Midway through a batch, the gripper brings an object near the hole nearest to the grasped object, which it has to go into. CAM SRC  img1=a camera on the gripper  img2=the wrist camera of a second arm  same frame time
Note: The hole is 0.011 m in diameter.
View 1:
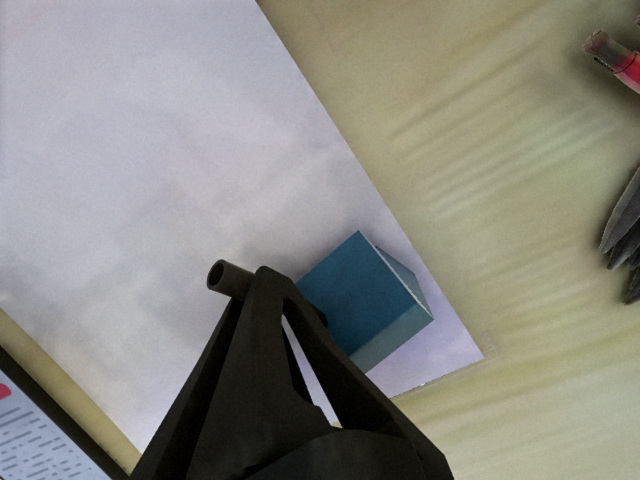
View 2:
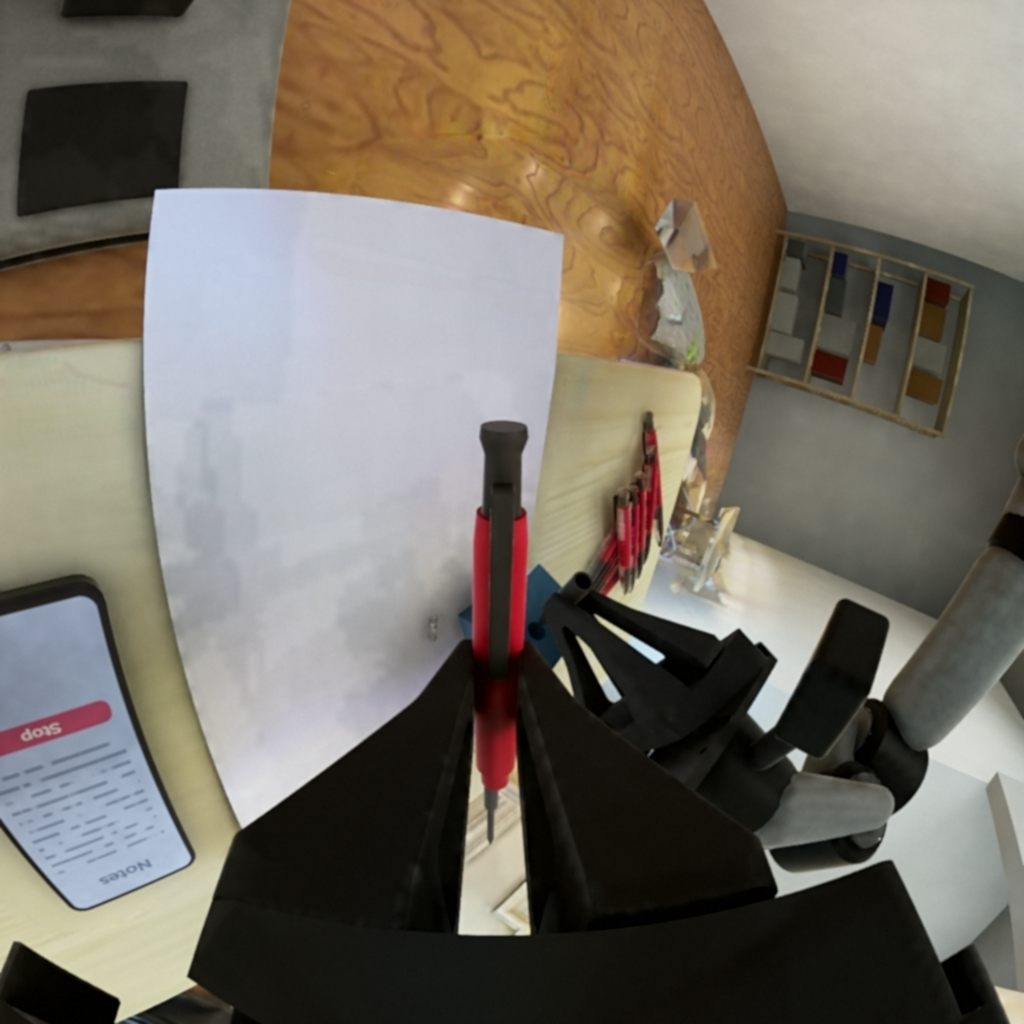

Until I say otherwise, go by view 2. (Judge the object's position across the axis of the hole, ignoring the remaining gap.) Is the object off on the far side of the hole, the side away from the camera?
Yes
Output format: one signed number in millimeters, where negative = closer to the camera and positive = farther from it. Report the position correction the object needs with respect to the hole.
-3.9
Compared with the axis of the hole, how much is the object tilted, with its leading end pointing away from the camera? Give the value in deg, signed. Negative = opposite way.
11
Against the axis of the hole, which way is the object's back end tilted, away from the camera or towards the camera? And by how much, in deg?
11 degrees towards
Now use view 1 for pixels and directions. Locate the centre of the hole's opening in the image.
[315, 324]
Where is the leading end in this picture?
[322, 316]
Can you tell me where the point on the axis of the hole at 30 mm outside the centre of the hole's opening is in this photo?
[272, 303]
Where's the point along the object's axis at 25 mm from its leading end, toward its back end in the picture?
[277, 298]
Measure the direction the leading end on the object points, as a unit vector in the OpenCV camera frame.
[0.67, 0.40, 0.63]
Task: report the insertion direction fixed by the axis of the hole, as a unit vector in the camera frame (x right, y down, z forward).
[0.50, 0.43, 0.76]
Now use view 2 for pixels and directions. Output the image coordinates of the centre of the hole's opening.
[536, 630]
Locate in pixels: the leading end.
[539, 624]
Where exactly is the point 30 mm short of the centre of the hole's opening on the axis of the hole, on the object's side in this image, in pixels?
[570, 607]
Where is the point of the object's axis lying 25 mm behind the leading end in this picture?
[558, 605]
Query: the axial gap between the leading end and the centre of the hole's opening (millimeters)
0.3
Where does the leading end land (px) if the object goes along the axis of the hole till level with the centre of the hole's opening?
[539, 625]
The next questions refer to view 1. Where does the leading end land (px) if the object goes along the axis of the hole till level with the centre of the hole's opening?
[322, 317]
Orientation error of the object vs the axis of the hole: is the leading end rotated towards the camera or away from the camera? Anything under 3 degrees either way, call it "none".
towards
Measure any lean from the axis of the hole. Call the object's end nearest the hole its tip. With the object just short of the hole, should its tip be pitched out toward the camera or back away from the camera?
Back away from the camera
